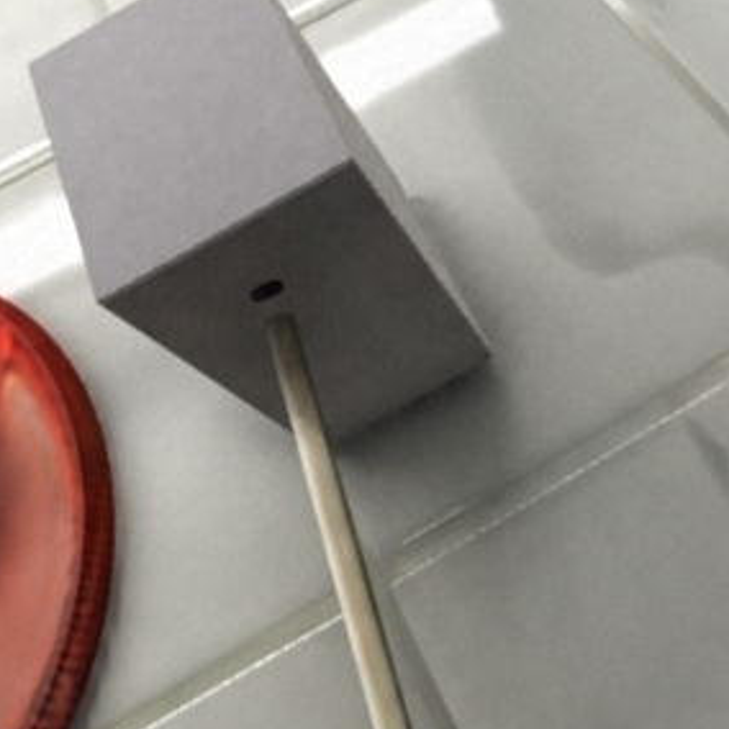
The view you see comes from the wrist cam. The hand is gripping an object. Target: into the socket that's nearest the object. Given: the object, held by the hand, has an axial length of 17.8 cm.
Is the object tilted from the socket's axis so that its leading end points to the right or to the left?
right
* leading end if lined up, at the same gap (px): (276, 313)
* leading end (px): (279, 320)
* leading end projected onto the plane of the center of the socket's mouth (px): (270, 298)
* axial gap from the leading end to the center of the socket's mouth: 4 mm
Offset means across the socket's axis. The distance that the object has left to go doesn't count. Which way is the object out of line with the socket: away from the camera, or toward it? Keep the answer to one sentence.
It is out of line away from the camera.
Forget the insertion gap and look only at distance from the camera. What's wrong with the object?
Too far from the camera.
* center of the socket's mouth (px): (267, 291)
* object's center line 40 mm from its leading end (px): (368, 641)
